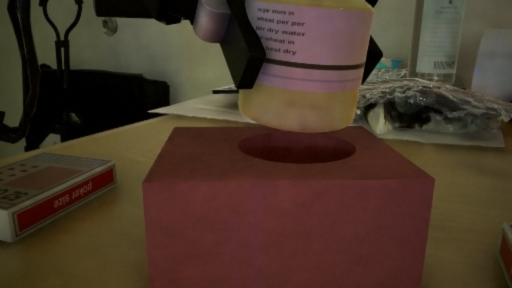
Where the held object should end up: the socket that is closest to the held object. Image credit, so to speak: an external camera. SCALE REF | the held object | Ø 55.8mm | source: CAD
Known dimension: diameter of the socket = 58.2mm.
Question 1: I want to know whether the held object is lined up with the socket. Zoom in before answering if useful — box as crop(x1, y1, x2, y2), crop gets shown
crop(200, 0, 450, 250)
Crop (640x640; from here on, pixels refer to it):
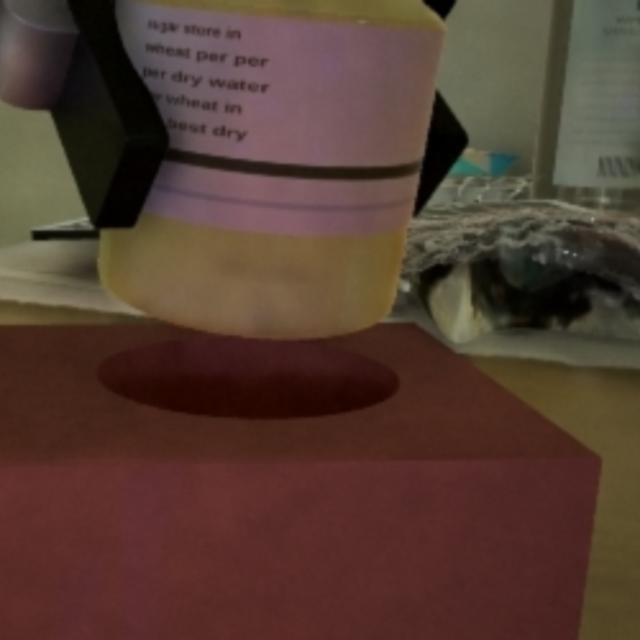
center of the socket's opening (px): (246, 372)
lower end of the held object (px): (242, 297)
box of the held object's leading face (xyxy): [103, 259, 384, 345]
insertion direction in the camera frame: [-0.01, 0.96, 0.27]
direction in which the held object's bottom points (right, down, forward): [-0.09, 0.93, 0.36]
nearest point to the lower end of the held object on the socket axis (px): (249, 295)
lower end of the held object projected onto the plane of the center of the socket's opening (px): (240, 375)

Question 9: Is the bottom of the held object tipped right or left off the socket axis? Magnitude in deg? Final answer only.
left, 5 degrees

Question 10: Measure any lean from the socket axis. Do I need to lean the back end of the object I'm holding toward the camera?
No.

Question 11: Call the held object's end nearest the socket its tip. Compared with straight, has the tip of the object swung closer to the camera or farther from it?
farther
